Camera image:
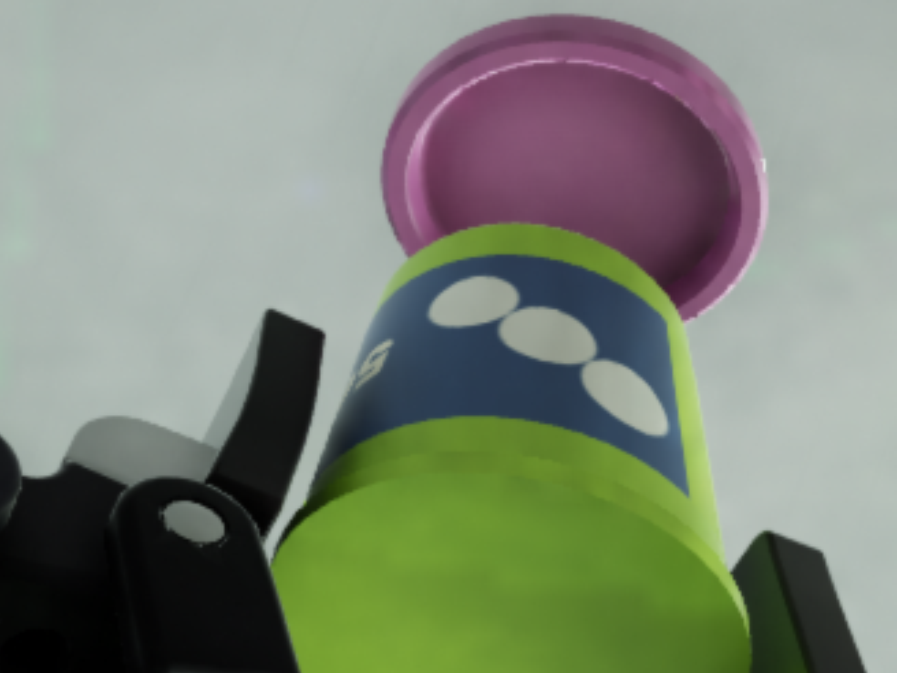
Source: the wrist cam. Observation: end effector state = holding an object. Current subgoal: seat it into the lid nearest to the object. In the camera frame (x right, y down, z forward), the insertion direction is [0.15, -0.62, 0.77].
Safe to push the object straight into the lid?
Not yet. Move the object 2 mm right and 3 mm towards the camera. Then slide it straight in.
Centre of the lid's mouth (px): (570, 203)
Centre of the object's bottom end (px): (531, 343)
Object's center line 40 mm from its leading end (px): (492, 590)
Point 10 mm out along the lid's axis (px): (564, 246)
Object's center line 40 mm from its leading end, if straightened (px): (494, 588)
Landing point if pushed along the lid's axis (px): (549, 222)
